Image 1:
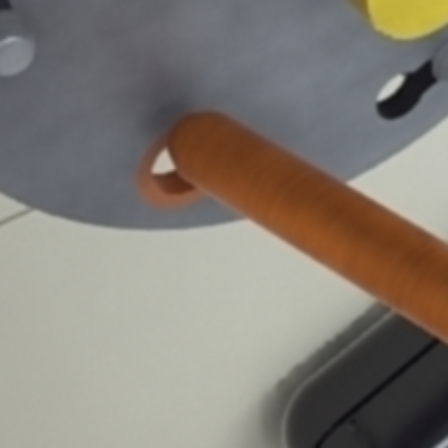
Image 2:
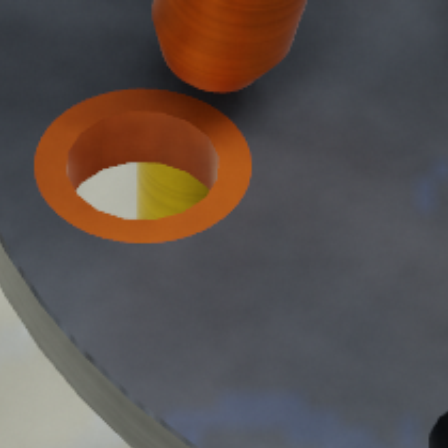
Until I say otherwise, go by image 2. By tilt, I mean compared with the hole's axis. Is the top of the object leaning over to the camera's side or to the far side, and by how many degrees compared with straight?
To the camera's side, 2 degrees.
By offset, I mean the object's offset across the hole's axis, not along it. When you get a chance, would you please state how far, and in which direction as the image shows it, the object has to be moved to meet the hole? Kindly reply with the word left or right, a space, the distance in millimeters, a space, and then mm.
left 5.5 mm
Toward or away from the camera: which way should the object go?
Toward the camera
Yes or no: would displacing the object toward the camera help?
Yes
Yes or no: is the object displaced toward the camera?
No
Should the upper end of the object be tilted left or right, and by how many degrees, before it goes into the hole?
Left, 13 degrees
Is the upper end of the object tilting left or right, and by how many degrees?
Right, 13 degrees
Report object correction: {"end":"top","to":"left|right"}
{"end":"top","to":"left"}
